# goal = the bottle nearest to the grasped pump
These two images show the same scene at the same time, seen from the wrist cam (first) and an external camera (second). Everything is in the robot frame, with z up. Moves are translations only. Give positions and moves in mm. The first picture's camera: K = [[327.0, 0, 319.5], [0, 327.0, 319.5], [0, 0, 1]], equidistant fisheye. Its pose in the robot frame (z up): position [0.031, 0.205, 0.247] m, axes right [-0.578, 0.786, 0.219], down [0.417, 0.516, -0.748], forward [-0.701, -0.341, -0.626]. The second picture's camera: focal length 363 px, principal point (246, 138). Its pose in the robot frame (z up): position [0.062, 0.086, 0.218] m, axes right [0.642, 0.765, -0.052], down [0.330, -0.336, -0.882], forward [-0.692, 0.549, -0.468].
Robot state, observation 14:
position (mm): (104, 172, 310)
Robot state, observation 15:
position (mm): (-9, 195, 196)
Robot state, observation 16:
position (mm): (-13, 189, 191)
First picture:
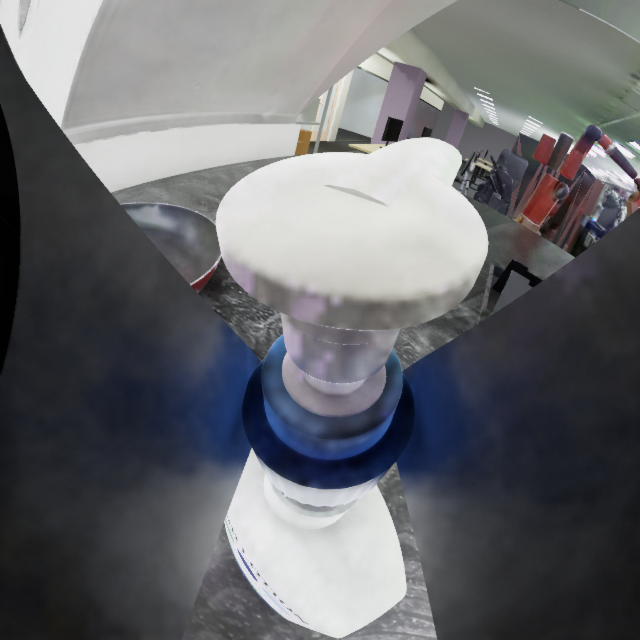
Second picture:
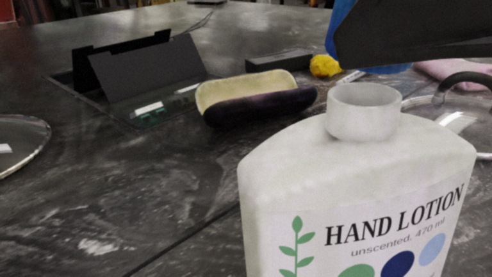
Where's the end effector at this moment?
(-13, 189, 191)

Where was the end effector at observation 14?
(104, 172, 310)

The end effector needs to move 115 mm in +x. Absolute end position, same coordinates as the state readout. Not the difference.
(102, 189, 191)
